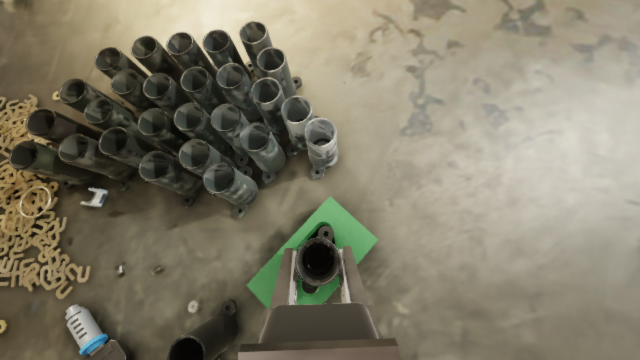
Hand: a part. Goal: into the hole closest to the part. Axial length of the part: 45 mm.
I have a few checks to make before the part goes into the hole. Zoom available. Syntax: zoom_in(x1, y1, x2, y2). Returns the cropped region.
zoom_in(220, 190, 370, 340)
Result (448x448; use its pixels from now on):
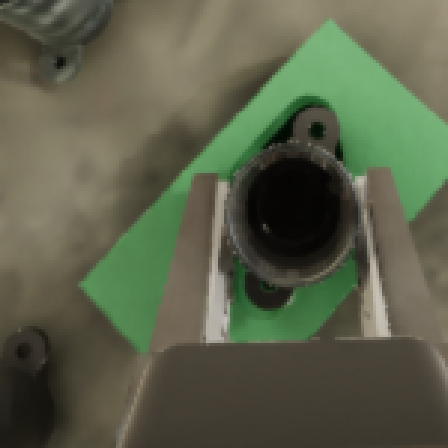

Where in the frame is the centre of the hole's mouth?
(286, 203)

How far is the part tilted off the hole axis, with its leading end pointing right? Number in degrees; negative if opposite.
-4

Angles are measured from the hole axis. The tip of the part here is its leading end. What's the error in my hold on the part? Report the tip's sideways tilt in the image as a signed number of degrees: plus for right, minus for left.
-4°

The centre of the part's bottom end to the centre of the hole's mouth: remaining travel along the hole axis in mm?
Unclear when looking along the axis: probably 0 to 14 mm. A side view would help.

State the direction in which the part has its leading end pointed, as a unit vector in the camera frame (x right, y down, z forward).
[0.00, 0.27, 0.96]

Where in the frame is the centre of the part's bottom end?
(293, 204)

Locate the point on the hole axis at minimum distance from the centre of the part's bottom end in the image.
(286, 203)

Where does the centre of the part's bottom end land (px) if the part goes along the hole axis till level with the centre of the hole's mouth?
(294, 203)

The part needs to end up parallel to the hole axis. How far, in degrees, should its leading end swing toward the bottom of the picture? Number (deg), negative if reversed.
-1
